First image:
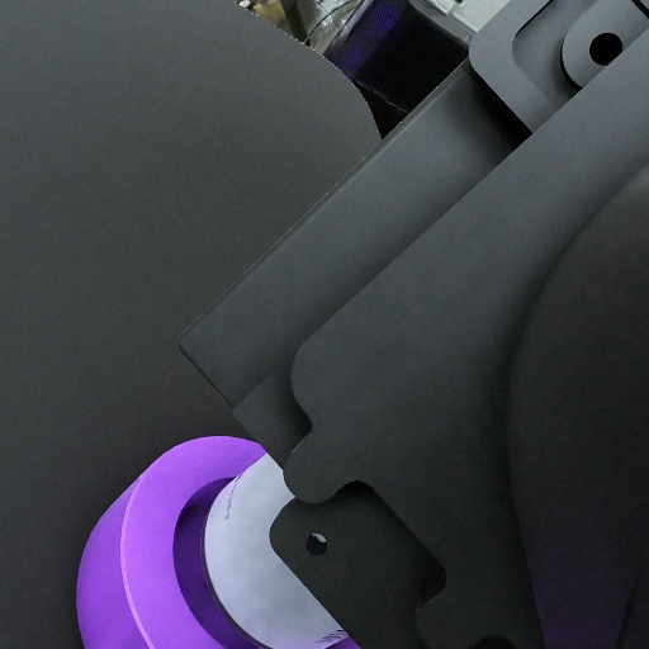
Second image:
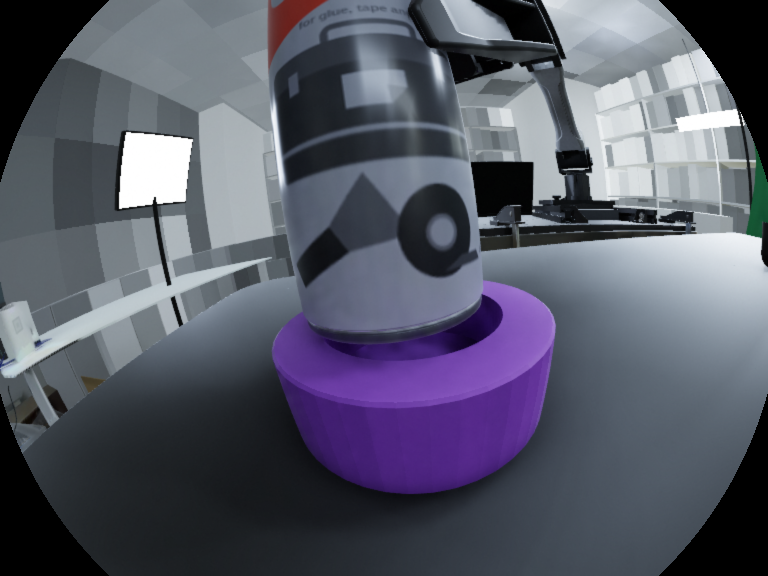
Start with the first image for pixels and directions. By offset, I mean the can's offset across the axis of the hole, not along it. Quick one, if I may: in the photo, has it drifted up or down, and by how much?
Down, 3.1 mm
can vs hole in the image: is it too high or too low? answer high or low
low
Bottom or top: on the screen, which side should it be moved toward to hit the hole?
top
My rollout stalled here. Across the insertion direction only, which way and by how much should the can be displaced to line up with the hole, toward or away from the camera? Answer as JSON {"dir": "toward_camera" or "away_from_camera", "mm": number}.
{"dir": "toward_camera", "mm": 3.6}
